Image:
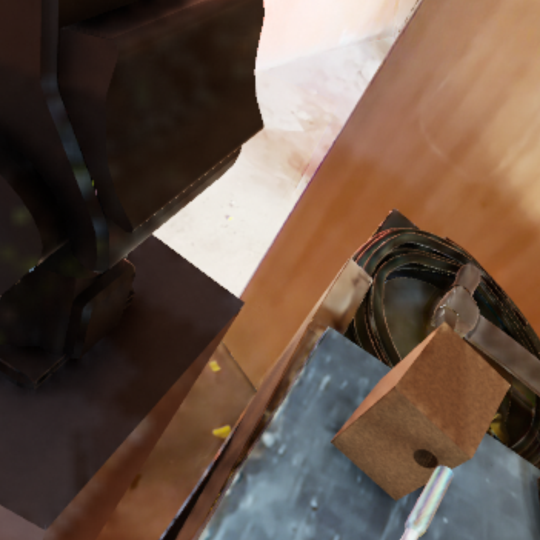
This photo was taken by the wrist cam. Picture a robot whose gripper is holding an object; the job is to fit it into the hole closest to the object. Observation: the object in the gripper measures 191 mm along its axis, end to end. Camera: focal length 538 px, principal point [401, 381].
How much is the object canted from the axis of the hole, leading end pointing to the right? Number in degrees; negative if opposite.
0
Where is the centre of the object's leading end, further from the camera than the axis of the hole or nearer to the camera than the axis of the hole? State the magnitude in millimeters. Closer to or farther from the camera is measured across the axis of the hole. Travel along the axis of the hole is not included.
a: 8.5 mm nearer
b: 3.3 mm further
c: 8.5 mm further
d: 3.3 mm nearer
a
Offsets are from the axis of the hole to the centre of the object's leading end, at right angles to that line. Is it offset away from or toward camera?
Toward
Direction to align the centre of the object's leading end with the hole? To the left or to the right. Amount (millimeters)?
10.2 mm left
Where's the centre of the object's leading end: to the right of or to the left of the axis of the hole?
Right
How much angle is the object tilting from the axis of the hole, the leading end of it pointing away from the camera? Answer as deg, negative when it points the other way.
0
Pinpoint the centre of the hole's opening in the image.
[425, 459]
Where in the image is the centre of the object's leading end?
[444, 471]
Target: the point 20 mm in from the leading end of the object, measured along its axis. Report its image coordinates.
[425, 505]
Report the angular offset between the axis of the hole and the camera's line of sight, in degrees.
52
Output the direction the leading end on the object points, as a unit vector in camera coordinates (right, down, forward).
[0.44, -0.58, 0.68]
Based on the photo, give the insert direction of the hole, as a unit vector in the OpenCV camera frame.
[0.44, -0.58, 0.69]
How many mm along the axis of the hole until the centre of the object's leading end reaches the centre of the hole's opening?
7.1 mm
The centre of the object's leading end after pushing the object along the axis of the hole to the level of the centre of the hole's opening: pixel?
[450, 460]
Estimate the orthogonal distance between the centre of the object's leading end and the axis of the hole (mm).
13.3
